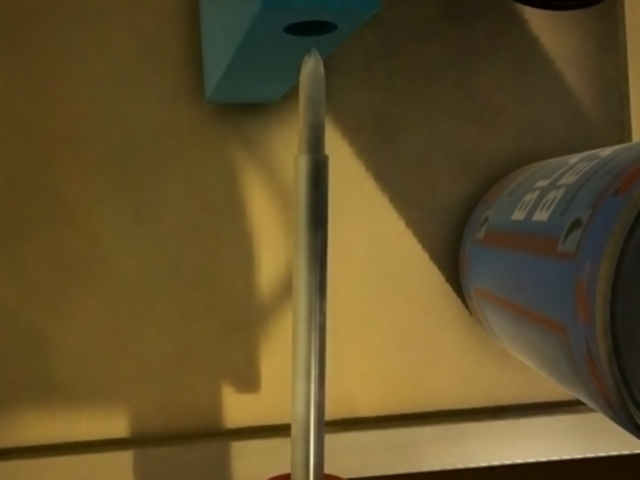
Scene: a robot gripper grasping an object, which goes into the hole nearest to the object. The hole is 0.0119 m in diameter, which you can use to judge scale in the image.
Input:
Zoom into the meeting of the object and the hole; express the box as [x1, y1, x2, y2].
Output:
[200, 0, 460, 260]
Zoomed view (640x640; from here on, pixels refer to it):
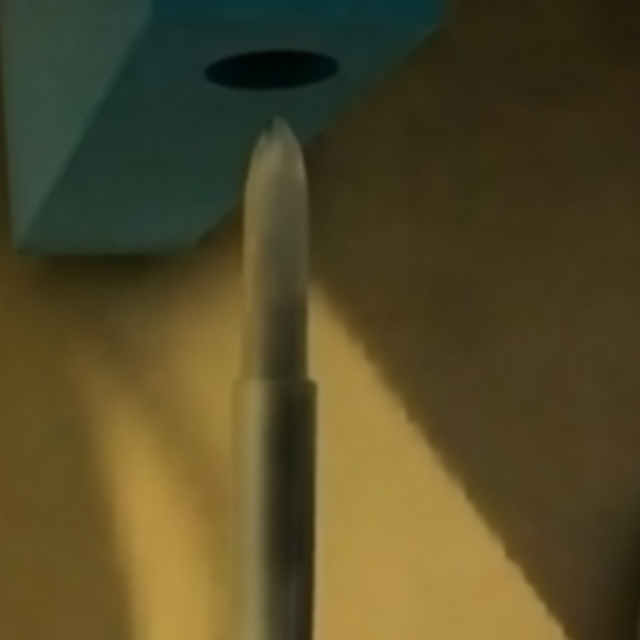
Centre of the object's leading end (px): (277, 117)
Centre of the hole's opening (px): (272, 70)
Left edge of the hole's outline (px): (203, 74)
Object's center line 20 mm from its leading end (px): (274, 356)
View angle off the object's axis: 80°
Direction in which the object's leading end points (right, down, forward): [0.01, -0.99, -0.11]
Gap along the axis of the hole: 5.2 mm
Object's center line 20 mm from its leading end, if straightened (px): (290, 355)
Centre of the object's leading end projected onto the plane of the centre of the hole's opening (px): (274, 55)
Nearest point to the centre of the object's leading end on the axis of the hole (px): (275, 131)
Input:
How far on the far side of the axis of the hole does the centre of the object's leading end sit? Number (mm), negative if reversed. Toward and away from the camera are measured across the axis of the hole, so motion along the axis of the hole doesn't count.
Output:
-4.5
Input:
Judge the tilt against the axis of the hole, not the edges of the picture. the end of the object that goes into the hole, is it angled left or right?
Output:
right
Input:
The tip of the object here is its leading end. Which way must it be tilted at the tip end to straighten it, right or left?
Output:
left
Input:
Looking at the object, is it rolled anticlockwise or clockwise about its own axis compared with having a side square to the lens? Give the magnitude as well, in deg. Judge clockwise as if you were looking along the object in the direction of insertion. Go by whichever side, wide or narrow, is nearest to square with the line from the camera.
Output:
16° clockwise
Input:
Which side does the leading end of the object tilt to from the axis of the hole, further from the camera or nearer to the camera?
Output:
Nearer
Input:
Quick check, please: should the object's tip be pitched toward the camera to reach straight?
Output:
No
